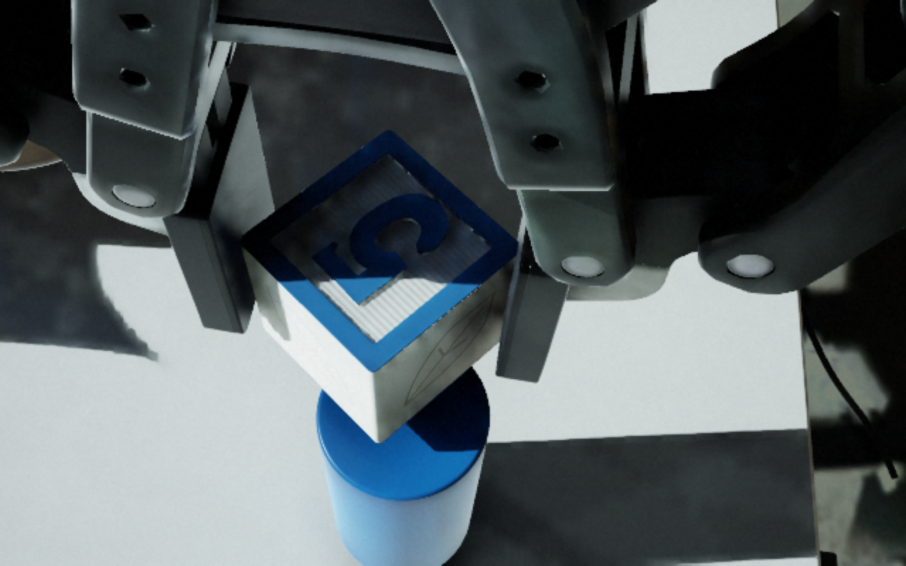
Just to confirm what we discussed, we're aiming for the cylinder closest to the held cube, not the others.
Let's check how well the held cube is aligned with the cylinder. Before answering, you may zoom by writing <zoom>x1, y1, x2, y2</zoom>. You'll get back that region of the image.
<zoom>90, 60, 590, 560</zoom>
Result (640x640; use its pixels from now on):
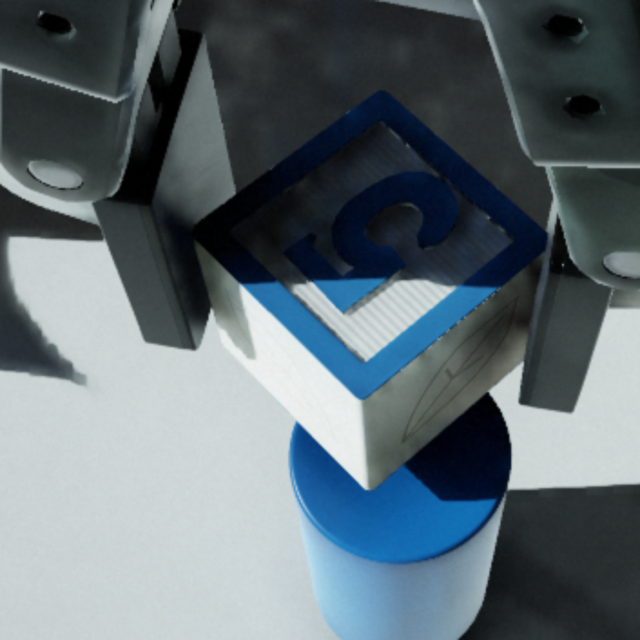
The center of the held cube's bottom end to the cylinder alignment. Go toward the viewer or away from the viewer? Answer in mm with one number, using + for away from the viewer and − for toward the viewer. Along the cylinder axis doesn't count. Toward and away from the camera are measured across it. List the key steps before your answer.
Leading end at (378, 345), cylinder at (401, 452)
Gap along the axis ≈ 5.3 mm
Pushed straight on, it lands at (378, 362)
Its miss has a component of 89.7 px away from the viewer
Scale that way ≈ 6.93 px/mm
Offset = 89.7 / 6.93 = 12.9 mm
Final answer: -12.9
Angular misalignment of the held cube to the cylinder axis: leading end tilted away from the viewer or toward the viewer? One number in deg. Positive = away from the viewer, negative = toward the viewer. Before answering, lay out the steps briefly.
Leading end at (378, 345)
20 mm back along its center line: (375, 274)
If it were straight, that would be at (378, 275)
The difference has a component of 1.7 px away from the viewer
At about 7.39 px/mm, that's 1.7 / 7.39 = 0.2 mm
Its upper end leans asin(0.2 / 20) = 1° that way, so its leading end points toward the viewer
Final answer: -1
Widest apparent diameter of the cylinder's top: 226 px
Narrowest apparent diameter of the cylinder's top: 210 px
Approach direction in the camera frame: [-0.05, 0.46, 0.89]
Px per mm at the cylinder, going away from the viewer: 7.2
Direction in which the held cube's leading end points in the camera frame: [-0.04, 0.47, 0.88]
